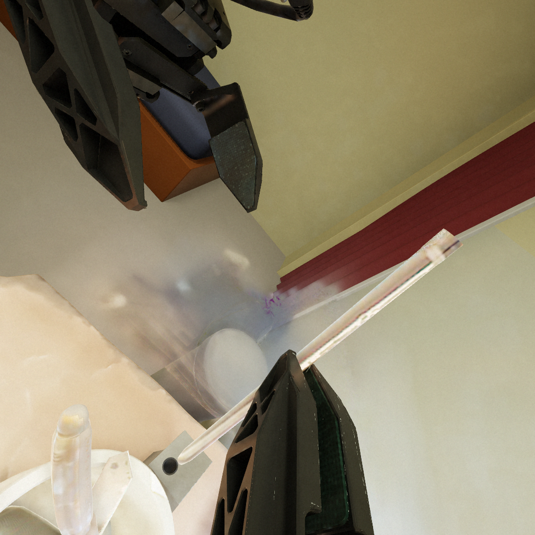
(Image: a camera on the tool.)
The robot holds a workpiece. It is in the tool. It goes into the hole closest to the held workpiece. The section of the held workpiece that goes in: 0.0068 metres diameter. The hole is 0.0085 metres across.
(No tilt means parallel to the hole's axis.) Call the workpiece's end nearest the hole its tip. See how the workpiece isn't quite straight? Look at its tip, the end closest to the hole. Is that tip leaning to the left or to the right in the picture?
Left
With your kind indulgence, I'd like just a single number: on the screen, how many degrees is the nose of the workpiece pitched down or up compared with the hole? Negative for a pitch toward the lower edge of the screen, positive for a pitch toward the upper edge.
+4°
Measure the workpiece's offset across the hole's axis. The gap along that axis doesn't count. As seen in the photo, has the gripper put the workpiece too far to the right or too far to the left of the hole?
It has put it too far to the left.
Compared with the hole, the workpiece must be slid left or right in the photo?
Right
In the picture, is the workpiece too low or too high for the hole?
It's too low in the picture.
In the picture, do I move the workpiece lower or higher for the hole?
Move it higher in the picture.
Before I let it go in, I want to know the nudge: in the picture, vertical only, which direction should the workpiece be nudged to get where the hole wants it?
Up
